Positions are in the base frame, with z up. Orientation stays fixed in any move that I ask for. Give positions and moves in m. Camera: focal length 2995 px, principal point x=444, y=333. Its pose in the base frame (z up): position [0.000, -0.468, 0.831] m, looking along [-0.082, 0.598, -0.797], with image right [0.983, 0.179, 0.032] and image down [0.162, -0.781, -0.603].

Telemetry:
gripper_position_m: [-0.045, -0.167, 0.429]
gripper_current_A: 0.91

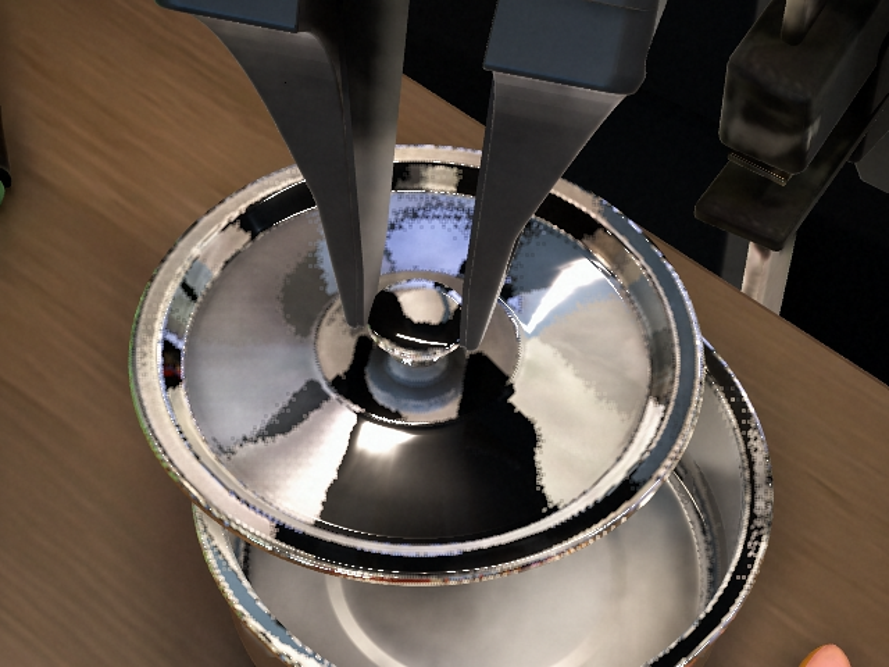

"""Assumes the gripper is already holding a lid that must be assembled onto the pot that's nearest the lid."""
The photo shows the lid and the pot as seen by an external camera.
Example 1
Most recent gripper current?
0.91 A
